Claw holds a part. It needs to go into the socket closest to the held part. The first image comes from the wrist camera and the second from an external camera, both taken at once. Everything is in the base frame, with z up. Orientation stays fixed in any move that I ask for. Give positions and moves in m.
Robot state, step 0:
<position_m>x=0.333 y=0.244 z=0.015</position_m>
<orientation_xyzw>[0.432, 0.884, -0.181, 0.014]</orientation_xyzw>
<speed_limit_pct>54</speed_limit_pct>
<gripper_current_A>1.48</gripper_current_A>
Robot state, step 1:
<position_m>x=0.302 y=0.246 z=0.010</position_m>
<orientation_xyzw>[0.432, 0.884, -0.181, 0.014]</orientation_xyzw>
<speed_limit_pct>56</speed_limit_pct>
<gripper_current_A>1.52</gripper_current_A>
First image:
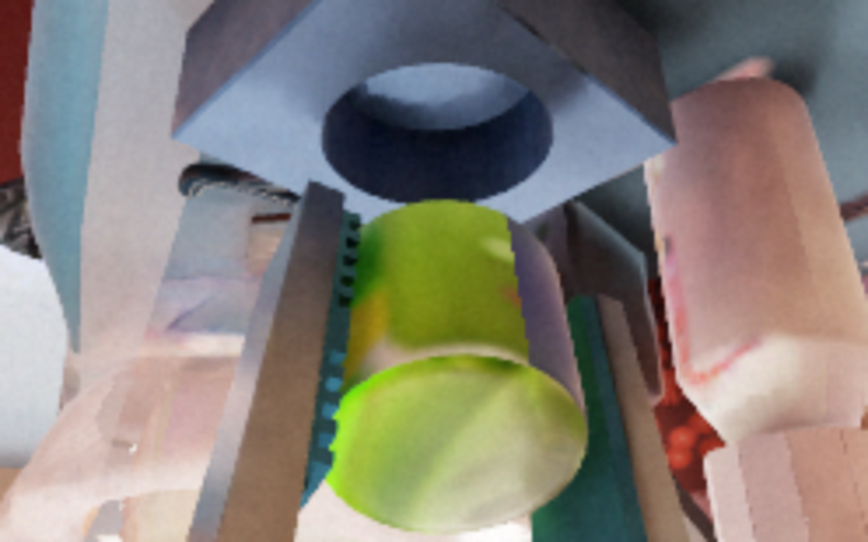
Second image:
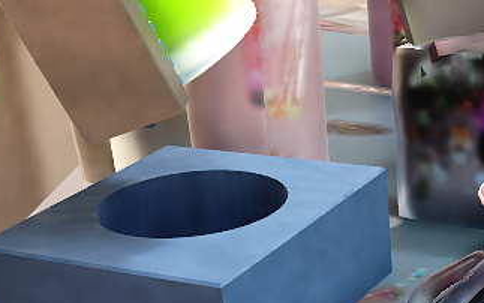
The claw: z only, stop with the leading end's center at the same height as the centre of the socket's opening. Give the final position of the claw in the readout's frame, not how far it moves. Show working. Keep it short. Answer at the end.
Now at x=0.302 y=0.246 z=0.010
Move by x=0.000 y=0.000 z=-0.032
x: 0.302 + 0.000 = 0.302
y: 0.246 + 0.000 = 0.246
z: 0.010 - 0.032 = -0.022
=> x=0.302 y=0.246 z=-0.022

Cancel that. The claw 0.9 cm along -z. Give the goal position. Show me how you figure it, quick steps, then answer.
Now at x=0.302 y=0.246 z=0.010
Move by x=0.000 y=0.000 z=-0.009
x: 0.302 + 0.000 = 0.302
y: 0.246 + 0.000 = 0.246
z: 0.010 - 0.009 = 0.001
=> x=0.302 y=0.246 z=0.001
